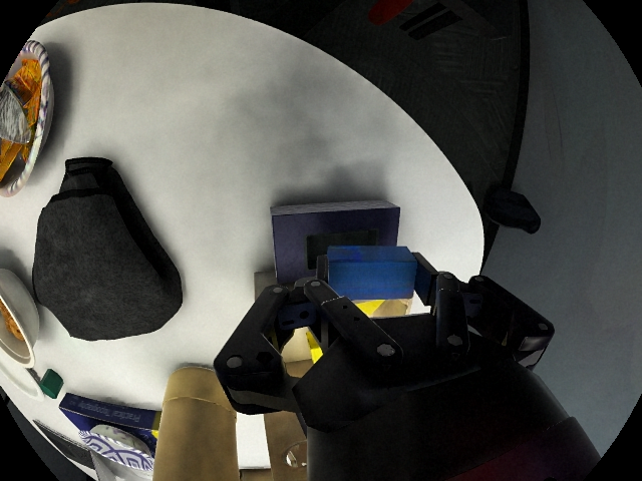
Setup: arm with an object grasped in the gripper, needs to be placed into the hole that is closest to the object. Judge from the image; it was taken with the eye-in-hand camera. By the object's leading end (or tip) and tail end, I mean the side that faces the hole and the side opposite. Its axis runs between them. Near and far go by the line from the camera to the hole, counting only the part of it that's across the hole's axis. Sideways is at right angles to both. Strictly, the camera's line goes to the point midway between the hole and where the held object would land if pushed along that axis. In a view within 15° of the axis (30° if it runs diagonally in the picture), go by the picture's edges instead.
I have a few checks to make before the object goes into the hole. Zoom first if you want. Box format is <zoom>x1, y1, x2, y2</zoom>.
<zoom>230, 170, 400, 340</zoom>
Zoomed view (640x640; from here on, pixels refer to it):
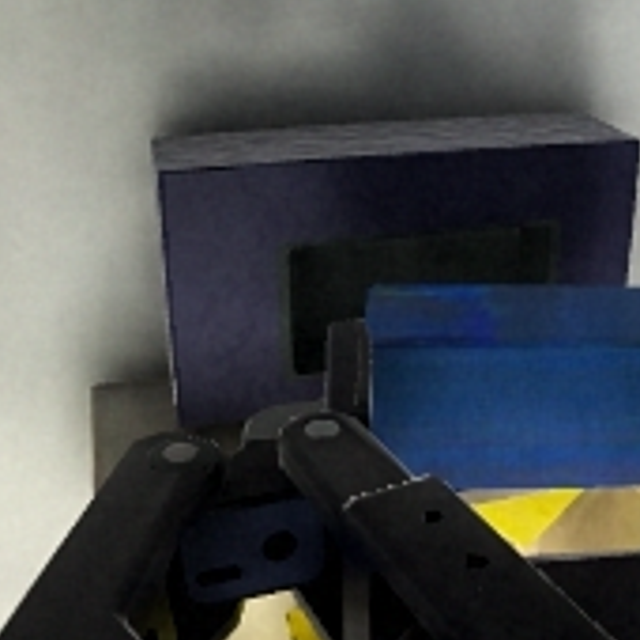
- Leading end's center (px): x=517, y=352
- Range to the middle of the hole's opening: 20.2 cm
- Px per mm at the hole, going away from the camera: 3.9
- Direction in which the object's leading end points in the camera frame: [0.06, -0.34, 0.94]
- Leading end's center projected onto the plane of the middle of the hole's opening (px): x=469, y=300
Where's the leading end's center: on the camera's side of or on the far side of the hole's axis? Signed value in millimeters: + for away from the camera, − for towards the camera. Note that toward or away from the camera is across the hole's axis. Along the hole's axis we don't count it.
7.8
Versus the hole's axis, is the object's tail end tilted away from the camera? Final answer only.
No
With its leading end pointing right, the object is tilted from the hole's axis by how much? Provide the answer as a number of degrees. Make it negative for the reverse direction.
12
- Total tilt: 17 deg
